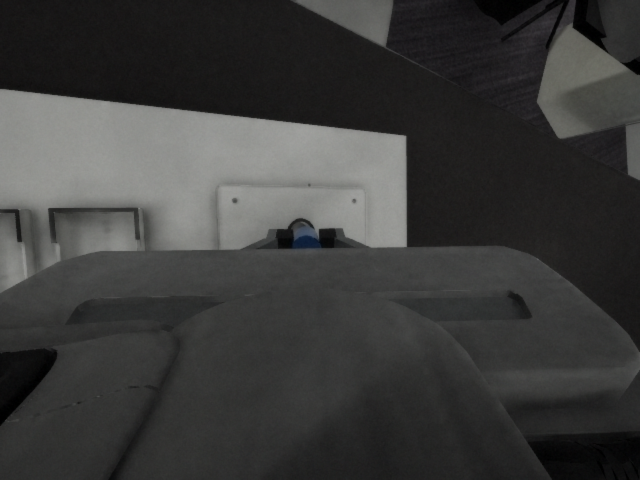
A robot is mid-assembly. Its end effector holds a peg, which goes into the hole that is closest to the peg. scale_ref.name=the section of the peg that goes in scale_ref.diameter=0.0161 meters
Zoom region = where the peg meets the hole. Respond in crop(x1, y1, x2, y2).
crop(250, 190, 360, 300)
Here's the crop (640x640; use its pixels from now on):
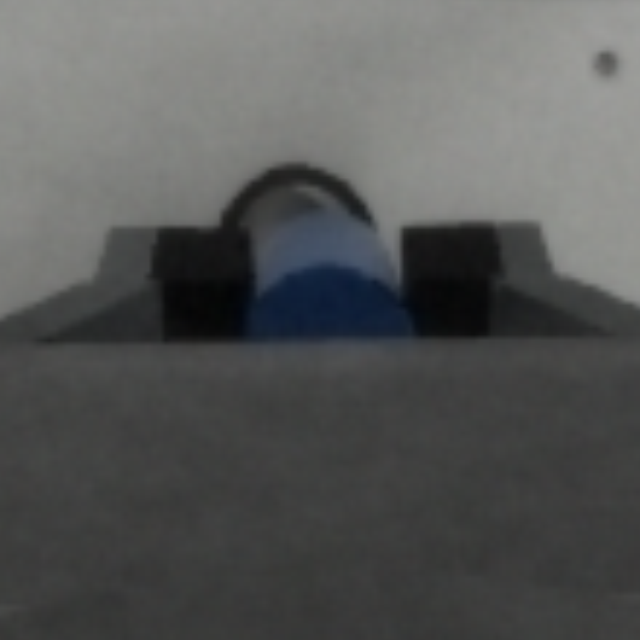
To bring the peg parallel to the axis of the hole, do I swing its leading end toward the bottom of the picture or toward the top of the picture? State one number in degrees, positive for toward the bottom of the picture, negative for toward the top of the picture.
8
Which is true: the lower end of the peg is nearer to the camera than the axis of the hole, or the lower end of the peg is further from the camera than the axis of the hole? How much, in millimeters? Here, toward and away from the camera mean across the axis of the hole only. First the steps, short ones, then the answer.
Leading end at (326, 277), hole at (297, 253)
Gap along the axis ≈ 9.7 mm
Pushed straight in, it lands at (297, 273)
Its miss has a component of 1.9 px further from the camera
Scale that way ≈ 7.55 px/mm
Offset = 1.9 / 7.55 = 0.3 mm
Answer: 0.3 mm further
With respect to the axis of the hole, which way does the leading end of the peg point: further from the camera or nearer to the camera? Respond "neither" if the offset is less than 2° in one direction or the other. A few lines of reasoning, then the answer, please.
Leading end at (326, 277)
30 mm back along its center line: (326, 320)
If it were straight, that would be at (432, 290)
The difference has a component of 93.6 px nearer to the camera
At about 8.92 px/mm, that's 93.6 / 8.92 = 10.5 mm
Its back end leans asin(10.5 / 30) = 20° that way, so its leading end points further from the camera
Answer: Further
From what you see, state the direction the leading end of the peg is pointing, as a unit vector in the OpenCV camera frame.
[-0.05, -0.15, 0.99]
